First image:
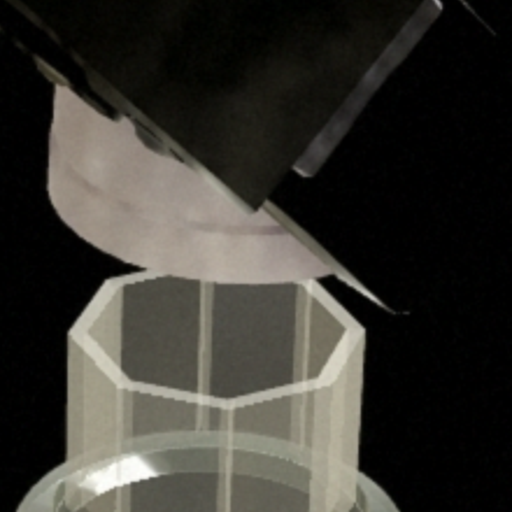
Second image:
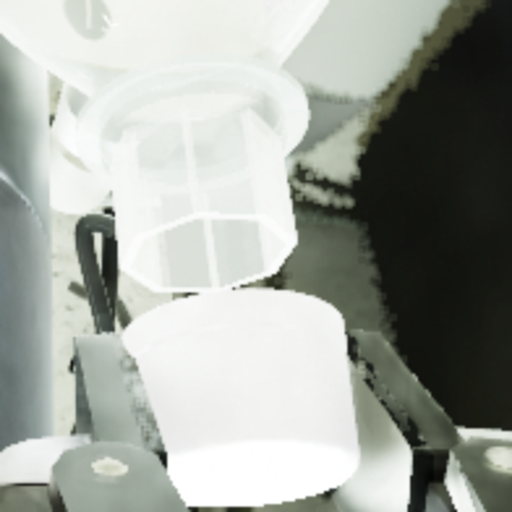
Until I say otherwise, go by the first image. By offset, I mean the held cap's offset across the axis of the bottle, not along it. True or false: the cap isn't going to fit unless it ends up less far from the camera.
True

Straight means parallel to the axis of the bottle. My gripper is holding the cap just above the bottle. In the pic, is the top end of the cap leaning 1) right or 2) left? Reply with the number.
1
